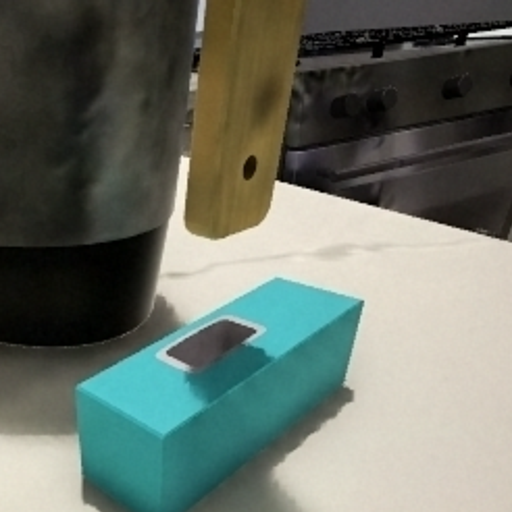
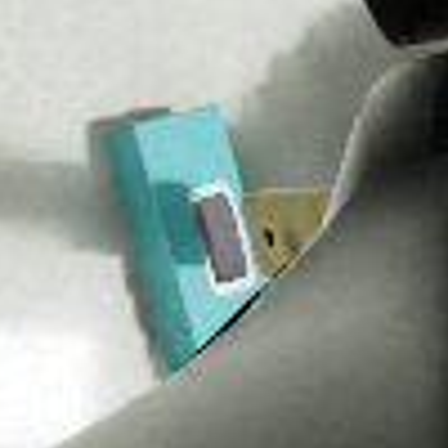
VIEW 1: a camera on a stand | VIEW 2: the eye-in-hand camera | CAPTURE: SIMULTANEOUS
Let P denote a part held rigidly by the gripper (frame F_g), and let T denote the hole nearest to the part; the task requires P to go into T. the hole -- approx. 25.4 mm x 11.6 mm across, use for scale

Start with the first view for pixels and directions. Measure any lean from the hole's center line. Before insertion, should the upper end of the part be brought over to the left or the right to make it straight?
left
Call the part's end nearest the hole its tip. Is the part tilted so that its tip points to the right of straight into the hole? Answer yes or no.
no
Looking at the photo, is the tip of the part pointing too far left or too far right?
It's pointing too far left.
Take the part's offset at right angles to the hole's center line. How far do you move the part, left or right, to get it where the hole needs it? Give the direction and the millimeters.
0.9 mm left
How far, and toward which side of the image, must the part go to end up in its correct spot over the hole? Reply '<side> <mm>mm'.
left 0.9mm
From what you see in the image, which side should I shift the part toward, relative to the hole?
The left
